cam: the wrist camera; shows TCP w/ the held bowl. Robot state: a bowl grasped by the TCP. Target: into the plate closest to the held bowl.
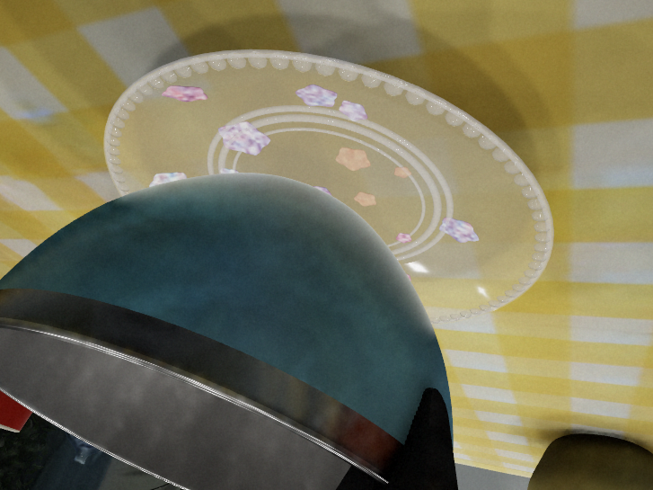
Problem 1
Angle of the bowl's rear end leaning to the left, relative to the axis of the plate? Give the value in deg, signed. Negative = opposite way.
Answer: 5.6
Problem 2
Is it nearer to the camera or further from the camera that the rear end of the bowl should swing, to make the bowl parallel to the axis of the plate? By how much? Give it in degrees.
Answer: 5.9° further
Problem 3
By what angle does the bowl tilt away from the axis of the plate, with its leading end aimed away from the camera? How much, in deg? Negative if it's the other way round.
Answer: 5.9
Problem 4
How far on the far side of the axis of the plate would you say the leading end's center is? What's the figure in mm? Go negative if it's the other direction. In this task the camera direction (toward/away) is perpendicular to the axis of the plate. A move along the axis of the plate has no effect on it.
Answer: 1.3
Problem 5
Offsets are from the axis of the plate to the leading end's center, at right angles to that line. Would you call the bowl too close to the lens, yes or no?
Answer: No
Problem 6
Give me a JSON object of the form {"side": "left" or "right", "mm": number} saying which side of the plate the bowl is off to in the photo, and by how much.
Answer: {"side": "left", "mm": 6.4}
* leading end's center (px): [290, 249]
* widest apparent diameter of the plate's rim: 431 px
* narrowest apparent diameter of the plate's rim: 232 px
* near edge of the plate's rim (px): [367, 84]
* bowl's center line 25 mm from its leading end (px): [261, 313]
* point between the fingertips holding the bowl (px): [426, 385]
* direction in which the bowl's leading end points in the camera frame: [0.32, -0.74, 0.59]
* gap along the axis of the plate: 7.4 mm
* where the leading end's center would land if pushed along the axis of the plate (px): [296, 230]
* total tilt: 8.1°
